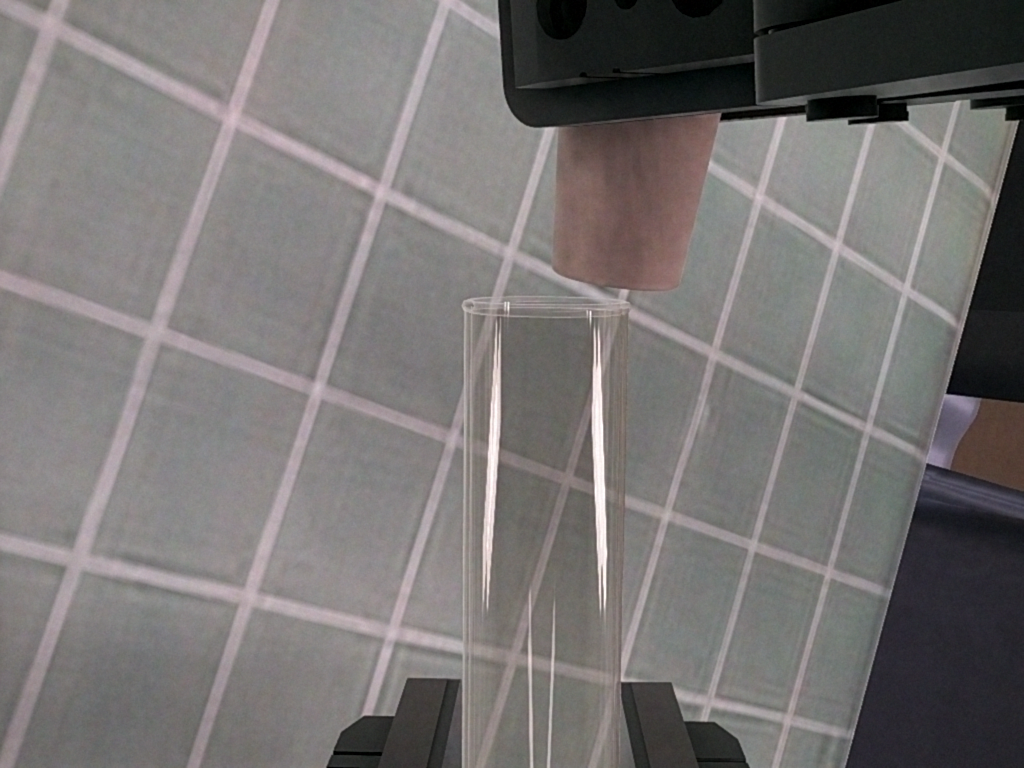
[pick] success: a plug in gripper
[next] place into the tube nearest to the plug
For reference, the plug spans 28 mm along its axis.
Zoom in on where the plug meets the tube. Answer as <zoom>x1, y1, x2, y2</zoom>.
<zoom>250, 0, 750, 500</zoom>
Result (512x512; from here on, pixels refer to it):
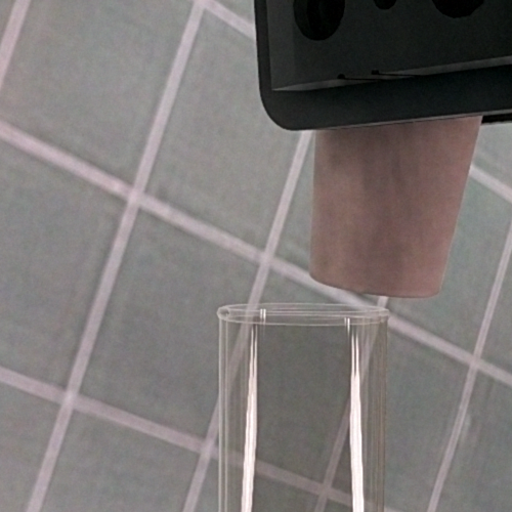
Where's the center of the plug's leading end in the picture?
(373, 286)
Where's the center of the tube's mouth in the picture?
(303, 308)
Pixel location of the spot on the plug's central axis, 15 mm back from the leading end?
(392, 156)
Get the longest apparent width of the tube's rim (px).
148 px
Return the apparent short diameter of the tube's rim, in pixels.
8 px
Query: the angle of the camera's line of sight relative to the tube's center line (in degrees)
87°
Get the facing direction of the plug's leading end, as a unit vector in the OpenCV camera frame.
[-0.12, 0.96, 0.24]
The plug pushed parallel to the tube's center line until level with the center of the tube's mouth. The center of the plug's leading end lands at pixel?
(373, 306)
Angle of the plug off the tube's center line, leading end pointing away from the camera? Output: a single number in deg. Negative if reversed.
7
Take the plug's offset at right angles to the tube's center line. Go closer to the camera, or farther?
Closer.
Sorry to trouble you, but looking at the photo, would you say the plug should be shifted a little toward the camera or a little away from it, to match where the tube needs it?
toward
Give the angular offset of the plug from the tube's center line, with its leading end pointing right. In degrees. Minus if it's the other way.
-7
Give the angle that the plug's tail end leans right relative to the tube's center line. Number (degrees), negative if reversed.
7
